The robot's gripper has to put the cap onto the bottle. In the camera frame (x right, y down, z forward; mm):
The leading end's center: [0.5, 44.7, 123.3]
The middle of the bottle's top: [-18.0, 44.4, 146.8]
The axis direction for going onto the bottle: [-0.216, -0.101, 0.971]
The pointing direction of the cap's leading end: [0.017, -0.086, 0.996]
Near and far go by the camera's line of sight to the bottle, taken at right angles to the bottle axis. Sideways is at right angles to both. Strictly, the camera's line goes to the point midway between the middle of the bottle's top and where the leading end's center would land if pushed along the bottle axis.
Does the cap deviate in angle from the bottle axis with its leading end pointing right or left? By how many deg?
Right, 12°
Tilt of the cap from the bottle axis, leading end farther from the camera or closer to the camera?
Farther
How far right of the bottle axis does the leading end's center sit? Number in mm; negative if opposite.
13.0
